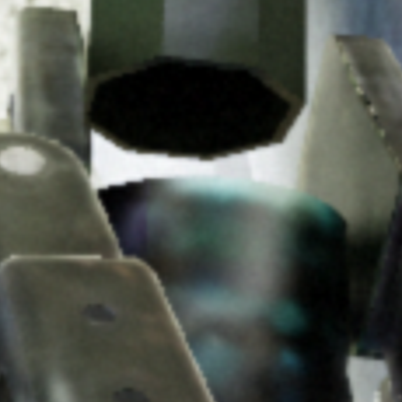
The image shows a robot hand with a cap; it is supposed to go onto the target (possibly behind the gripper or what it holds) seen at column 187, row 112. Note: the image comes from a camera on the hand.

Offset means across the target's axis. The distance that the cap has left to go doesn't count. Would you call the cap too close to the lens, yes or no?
No

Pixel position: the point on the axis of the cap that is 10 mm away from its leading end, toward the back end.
(199, 320)

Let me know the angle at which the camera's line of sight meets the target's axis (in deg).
62.9°

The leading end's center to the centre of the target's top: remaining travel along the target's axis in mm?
13 mm

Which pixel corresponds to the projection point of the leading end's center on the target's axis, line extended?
(183, 223)

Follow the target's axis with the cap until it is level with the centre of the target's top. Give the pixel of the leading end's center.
(204, 121)

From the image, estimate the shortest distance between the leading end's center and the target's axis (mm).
3 mm
